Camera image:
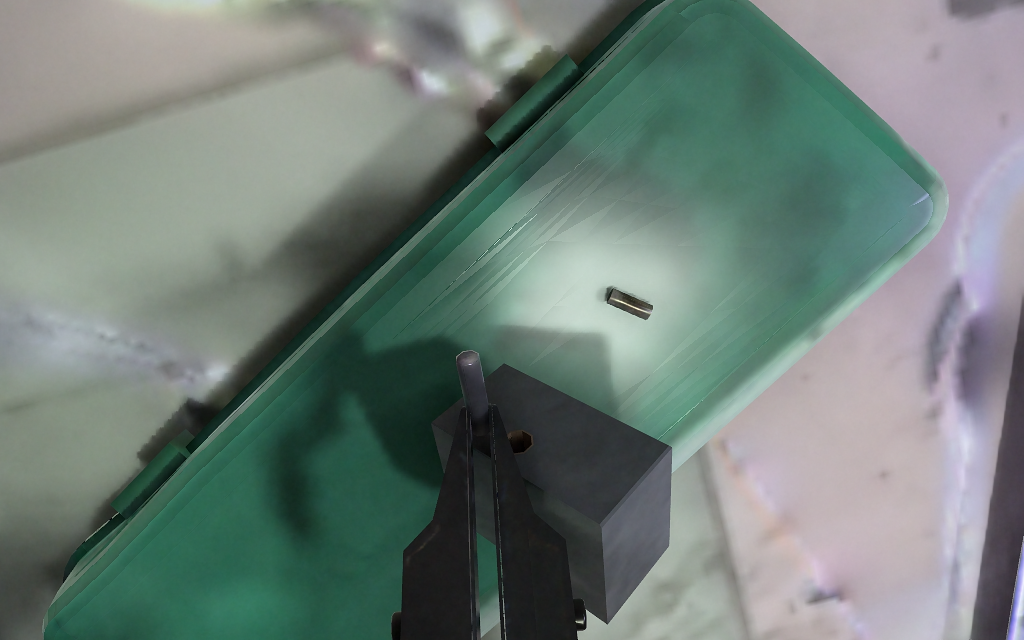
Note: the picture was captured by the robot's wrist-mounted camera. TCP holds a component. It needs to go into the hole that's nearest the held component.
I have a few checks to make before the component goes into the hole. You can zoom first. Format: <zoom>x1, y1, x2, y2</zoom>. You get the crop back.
<zoom>400, 340, 540, 480</zoom>
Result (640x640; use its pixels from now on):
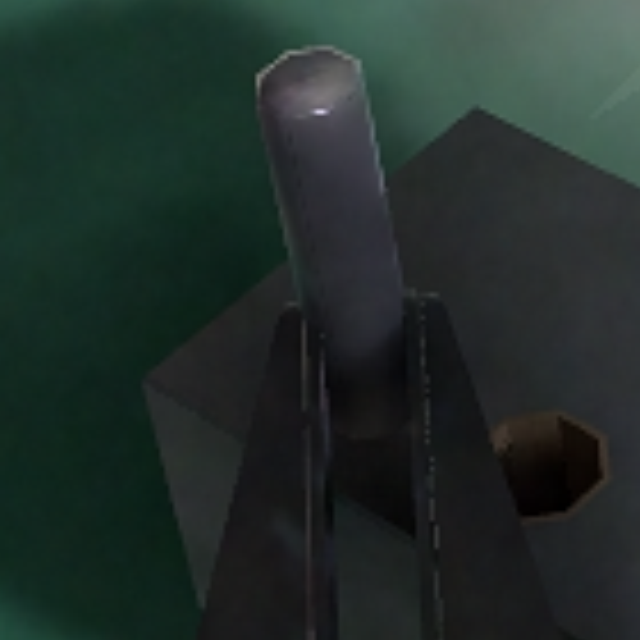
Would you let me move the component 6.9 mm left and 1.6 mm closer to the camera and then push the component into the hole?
Not yet. That move goes the wrong way. Move the component 6.9 mm right and 1.6 mm closer to the camera. Then push it straight in.
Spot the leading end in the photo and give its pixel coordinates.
(374, 405)
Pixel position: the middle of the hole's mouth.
(534, 466)
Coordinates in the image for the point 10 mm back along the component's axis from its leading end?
(341, 248)
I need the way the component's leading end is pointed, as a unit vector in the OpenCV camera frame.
[0.12, 0.79, 0.60]
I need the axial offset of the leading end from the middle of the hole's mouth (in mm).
4.2
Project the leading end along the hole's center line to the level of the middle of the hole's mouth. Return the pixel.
(386, 468)
